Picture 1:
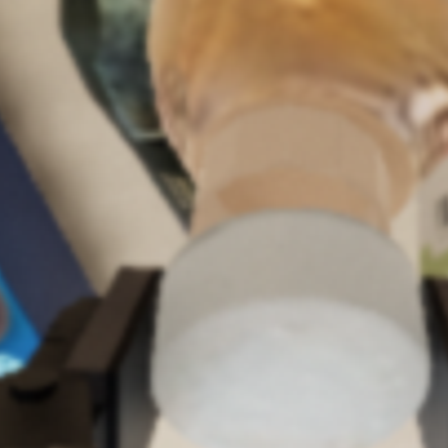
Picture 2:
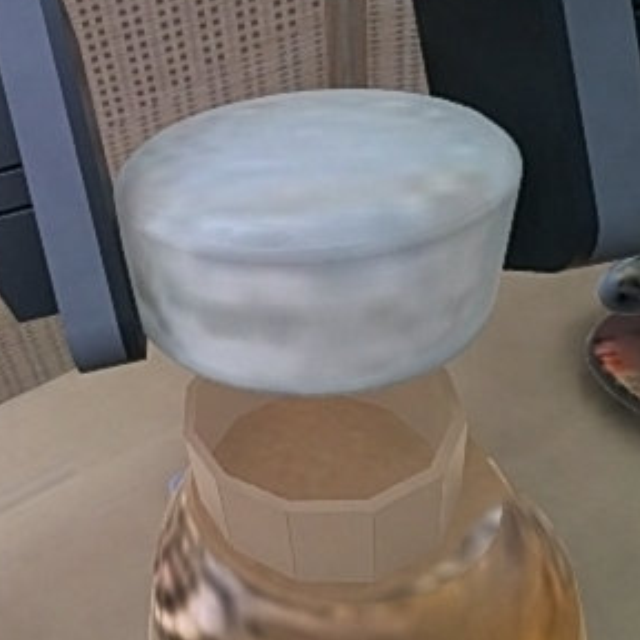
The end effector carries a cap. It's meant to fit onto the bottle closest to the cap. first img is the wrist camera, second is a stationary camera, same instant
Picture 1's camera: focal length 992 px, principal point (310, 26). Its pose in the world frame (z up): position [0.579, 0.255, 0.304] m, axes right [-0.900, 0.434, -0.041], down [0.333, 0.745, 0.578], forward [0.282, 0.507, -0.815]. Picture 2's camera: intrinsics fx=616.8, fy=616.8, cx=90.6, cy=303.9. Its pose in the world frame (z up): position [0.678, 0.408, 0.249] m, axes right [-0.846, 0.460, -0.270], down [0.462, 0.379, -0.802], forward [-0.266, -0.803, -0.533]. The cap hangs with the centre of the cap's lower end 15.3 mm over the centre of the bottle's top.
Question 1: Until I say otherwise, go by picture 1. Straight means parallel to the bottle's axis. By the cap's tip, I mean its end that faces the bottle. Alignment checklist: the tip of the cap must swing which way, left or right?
right
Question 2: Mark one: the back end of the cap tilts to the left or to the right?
right
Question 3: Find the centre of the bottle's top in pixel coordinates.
(290, 234)
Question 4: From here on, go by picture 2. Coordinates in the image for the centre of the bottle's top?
(312, 400)
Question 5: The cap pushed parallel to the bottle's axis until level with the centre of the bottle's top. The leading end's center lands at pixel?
(308, 380)
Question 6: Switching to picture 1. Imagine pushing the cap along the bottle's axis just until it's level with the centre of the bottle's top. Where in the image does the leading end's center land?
(294, 219)
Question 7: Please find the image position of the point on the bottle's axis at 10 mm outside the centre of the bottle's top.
(286, 282)
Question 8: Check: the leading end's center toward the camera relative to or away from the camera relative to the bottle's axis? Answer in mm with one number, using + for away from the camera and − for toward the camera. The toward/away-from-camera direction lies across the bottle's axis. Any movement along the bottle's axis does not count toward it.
-4
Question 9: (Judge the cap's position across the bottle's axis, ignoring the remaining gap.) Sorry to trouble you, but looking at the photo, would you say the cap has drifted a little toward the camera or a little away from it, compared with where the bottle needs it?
toward
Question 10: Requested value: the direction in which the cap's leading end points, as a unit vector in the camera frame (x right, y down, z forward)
[-0.04, -0.59, 0.81]
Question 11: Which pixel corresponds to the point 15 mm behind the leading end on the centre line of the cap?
(291, 381)
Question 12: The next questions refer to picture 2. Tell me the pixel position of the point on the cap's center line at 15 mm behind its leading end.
(297, 165)
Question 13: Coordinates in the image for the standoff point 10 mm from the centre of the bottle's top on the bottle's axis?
(305, 339)
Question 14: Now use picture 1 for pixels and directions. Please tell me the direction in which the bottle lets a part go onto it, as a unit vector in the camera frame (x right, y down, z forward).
[0.04, -0.58, 0.81]
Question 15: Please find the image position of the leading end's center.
(288, 294)
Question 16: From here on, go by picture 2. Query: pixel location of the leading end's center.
(297, 285)
